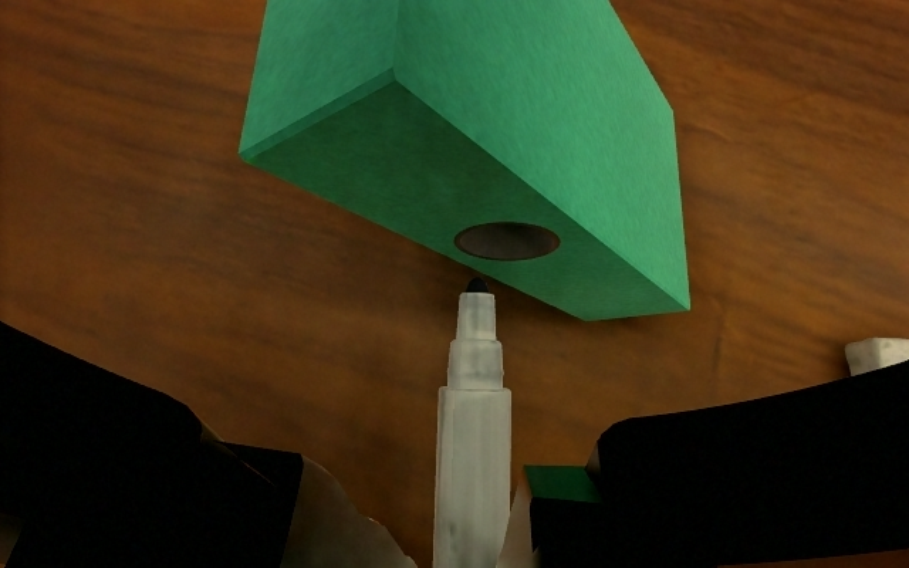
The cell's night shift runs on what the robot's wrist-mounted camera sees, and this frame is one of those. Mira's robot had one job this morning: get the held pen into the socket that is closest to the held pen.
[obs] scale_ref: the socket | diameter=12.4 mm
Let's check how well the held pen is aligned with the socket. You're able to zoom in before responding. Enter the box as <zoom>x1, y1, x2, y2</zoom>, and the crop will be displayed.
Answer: <zoom>260, 108, 720, 568</zoom>
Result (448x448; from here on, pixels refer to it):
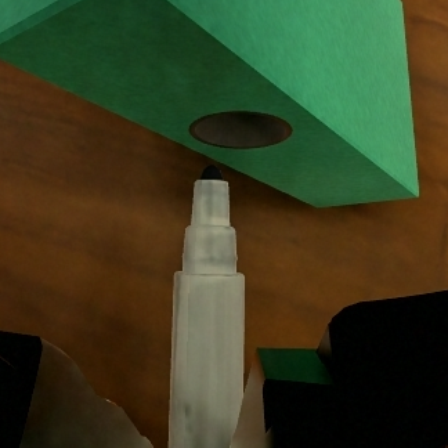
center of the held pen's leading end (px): [211, 165]
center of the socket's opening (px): [240, 131]
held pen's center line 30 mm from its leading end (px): [206, 387]
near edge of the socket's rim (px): [241, 113]
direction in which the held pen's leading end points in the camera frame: [0.03, -0.99, 0.15]
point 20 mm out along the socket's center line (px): [237, 280]
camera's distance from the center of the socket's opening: 6.8 cm
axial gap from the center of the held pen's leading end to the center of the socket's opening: 3.9 mm
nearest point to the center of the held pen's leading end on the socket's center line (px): [239, 158]
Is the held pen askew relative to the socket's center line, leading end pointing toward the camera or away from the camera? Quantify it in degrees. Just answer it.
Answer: toward, 8°
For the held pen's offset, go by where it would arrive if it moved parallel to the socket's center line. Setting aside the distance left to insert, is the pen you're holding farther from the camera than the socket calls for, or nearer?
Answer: Farther
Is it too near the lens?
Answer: No
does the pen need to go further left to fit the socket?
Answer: no
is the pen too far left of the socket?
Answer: yes
